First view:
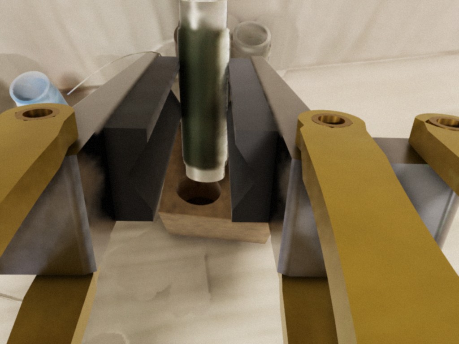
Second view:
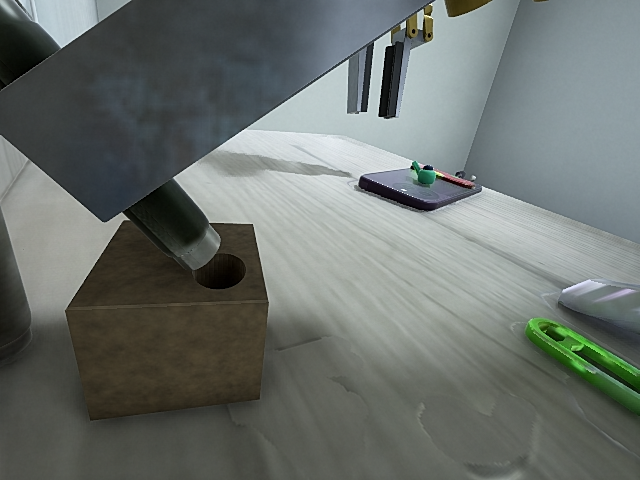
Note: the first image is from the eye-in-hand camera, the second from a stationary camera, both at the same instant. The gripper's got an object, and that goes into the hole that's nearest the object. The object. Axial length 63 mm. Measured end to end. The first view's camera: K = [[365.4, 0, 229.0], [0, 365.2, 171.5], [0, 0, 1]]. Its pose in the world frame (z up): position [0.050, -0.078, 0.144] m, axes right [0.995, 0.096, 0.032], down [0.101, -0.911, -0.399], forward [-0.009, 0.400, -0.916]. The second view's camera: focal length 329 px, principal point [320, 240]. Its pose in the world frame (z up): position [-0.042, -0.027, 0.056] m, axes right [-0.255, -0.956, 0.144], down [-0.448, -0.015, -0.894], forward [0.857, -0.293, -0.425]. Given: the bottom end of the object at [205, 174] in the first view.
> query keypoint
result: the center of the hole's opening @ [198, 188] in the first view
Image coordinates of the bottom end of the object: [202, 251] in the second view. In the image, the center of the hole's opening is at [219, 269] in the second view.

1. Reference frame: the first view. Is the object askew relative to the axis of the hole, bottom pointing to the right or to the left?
Left

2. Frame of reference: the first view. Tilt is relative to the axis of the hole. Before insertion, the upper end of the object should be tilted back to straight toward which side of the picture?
Left

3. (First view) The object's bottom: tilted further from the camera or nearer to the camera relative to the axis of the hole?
Nearer

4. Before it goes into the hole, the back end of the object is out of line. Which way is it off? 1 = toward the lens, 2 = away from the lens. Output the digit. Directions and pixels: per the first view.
2

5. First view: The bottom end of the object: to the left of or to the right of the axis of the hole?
Right

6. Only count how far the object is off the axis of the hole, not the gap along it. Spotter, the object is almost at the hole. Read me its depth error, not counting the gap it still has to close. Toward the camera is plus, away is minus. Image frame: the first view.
-4.0 mm

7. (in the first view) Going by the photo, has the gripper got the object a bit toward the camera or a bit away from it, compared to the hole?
A bit away from the camera, 4.0 mm.
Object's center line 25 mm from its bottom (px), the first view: [204, 114]
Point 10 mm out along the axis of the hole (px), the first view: [197, 179]
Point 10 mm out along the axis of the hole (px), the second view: [220, 236]
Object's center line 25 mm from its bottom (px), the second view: [130, 174]
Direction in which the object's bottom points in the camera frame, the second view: [0.43, 0.70, 0.57]
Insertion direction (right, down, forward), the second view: [-0.14, 0.89, 0.42]
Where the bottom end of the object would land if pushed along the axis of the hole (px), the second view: [202, 265]
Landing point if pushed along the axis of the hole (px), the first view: [205, 178]
